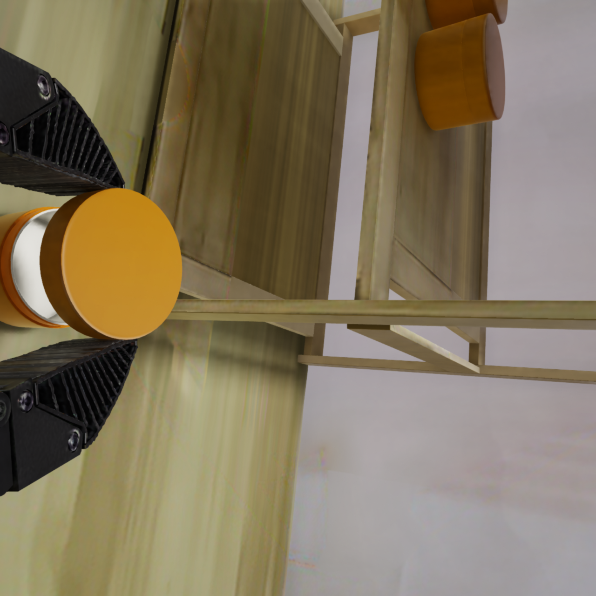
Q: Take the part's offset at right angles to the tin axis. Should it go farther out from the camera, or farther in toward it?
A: Farther out from the camera, 14.8 mm.
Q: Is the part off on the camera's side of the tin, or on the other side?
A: the camera's side
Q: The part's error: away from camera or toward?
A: Toward the camera.
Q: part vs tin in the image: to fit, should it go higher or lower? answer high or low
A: high
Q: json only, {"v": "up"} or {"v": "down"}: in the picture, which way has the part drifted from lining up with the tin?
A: {"v": "down"}
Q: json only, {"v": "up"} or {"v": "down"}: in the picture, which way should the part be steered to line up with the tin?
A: {"v": "up"}
